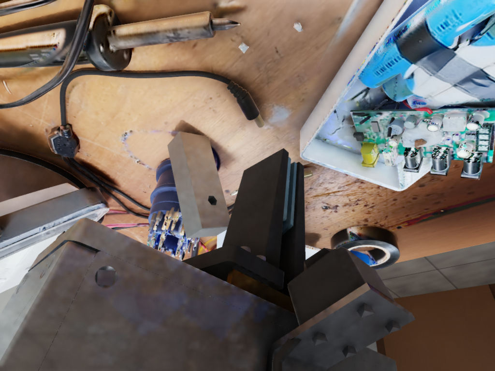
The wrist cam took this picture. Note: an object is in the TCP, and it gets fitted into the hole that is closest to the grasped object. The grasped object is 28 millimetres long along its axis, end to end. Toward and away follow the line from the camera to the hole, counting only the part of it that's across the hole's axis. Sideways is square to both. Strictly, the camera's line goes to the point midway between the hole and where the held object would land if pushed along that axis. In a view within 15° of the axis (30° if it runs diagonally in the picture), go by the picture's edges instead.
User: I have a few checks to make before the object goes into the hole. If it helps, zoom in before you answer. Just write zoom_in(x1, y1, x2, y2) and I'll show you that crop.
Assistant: zoom_in(170, 140, 270, 240)
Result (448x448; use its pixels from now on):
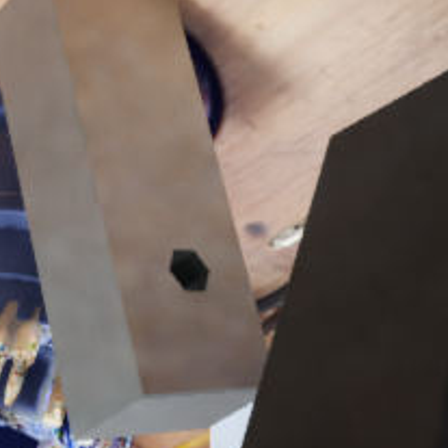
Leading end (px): (270, 245)
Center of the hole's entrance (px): (189, 270)
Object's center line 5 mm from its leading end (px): (294, 233)
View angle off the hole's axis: 42 degrees
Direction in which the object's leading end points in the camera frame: [-0.68, 0.35, 0.64]
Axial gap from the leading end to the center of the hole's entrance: 21 mm
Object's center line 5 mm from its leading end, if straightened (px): (292, 230)
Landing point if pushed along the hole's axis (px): (186, 303)
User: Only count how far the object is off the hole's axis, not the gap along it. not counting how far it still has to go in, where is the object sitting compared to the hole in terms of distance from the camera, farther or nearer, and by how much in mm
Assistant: nearer, 4 mm
